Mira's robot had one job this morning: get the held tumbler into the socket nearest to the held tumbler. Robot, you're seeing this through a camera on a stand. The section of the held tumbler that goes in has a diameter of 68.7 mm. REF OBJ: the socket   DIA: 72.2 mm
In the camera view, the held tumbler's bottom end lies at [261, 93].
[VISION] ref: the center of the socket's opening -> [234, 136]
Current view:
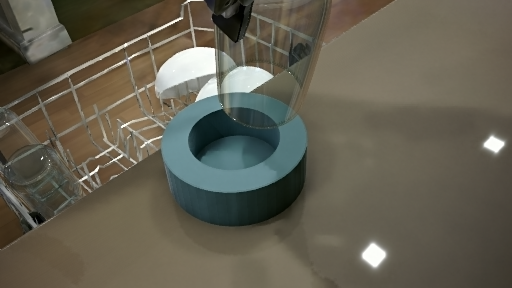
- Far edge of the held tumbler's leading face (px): [259, 61]
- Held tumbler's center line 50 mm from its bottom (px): [266, 47]
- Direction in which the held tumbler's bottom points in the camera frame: [-0.07, 0.54, 0.84]
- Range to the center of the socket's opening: 39.3 cm
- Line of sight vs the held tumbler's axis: 39 deg
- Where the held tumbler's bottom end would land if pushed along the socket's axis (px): [262, 125]
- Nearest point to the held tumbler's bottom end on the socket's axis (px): [231, 105]
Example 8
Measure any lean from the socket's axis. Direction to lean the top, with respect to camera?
Away from the camera.
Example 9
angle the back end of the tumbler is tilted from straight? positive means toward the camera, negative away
+14°
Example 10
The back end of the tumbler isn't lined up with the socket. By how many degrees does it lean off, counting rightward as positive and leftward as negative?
+5°
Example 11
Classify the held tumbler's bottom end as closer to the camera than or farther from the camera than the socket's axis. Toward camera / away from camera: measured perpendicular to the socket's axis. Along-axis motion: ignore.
Farther
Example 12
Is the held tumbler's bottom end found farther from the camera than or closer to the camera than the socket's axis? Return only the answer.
Farther
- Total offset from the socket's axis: 0.0255 m
